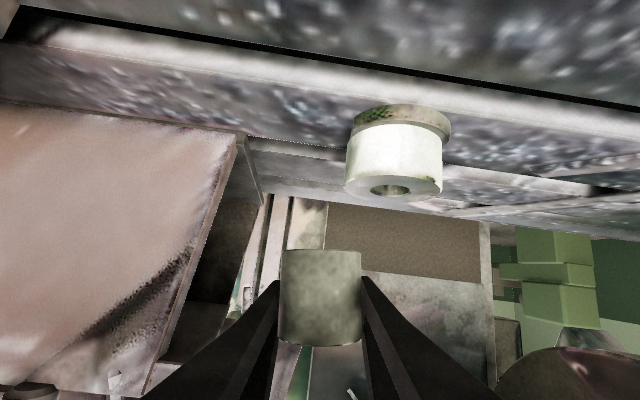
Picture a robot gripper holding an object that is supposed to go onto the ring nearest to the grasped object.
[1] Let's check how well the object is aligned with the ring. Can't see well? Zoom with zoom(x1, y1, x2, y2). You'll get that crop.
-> zoom(140, 0, 520, 380)
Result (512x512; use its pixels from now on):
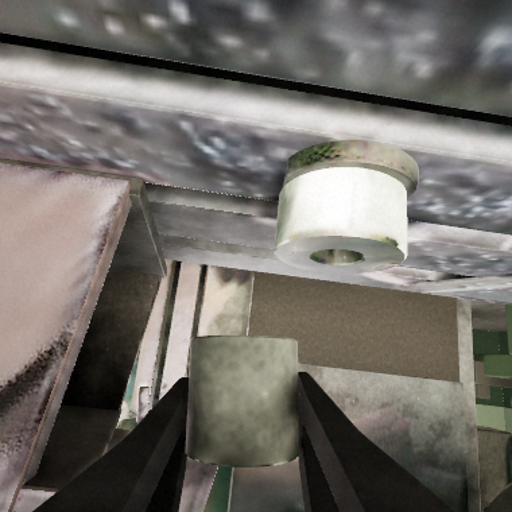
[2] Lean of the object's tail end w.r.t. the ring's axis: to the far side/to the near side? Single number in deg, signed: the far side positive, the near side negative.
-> 0
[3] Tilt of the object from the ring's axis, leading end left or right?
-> left
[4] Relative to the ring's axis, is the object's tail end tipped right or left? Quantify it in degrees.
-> right, 6 degrees
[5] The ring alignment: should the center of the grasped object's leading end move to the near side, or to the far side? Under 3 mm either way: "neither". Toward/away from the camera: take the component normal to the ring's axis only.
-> near side
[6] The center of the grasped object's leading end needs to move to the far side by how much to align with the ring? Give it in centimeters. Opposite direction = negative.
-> -0.46
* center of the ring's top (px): (337, 257)
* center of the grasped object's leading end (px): (244, 339)
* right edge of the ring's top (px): (404, 262)
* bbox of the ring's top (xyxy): [273, 235, 406, 274]
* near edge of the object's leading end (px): (237, 334)
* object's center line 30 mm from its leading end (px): (242, 441)
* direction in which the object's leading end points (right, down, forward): [0.02, -0.96, 0.26]
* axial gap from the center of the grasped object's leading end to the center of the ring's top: 2.82 cm
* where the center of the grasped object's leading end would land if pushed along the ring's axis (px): (253, 255)
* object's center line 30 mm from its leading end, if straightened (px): (232, 440)
